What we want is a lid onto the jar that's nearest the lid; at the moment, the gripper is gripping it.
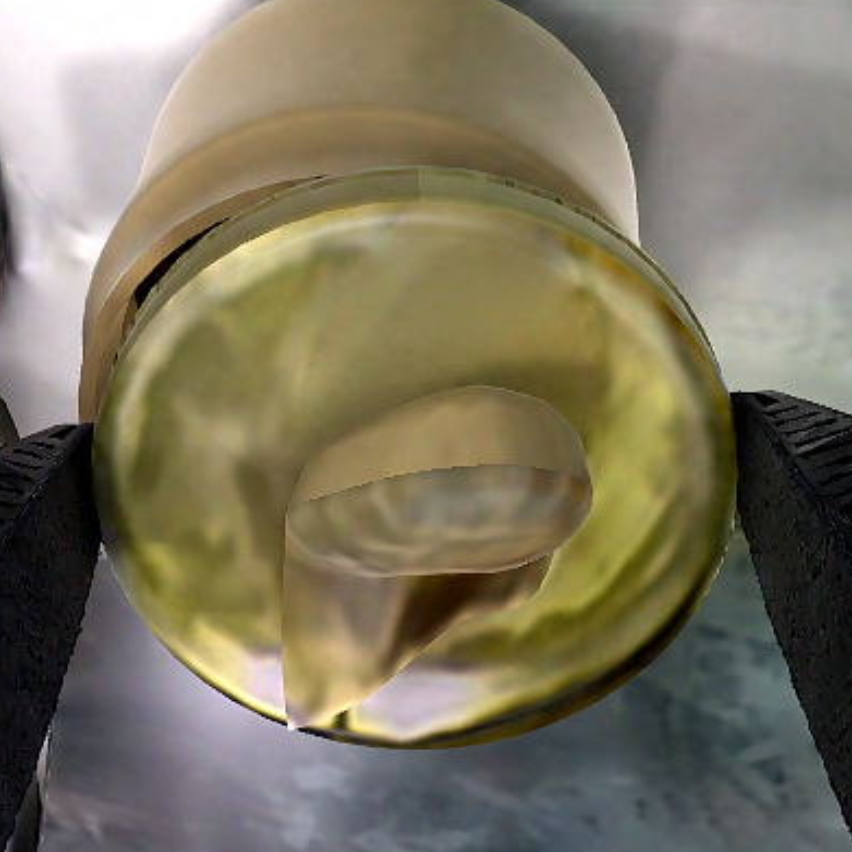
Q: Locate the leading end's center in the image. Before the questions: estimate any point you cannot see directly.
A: (414, 466)
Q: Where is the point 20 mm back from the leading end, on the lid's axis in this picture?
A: (414, 549)
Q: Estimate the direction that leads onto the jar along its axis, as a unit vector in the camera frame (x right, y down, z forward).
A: [0.06, -0.55, 0.83]
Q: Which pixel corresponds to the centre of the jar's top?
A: (362, 442)
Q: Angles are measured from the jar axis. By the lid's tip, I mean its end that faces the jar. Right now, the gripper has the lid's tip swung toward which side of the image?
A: Left
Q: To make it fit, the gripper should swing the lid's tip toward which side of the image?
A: Right
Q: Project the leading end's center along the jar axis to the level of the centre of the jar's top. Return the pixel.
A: (416, 448)
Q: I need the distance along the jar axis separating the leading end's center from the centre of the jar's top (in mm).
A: 4.5
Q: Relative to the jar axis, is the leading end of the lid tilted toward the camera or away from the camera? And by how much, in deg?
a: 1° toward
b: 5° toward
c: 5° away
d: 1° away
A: c
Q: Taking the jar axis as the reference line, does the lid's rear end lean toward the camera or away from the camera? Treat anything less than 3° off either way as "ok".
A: toward
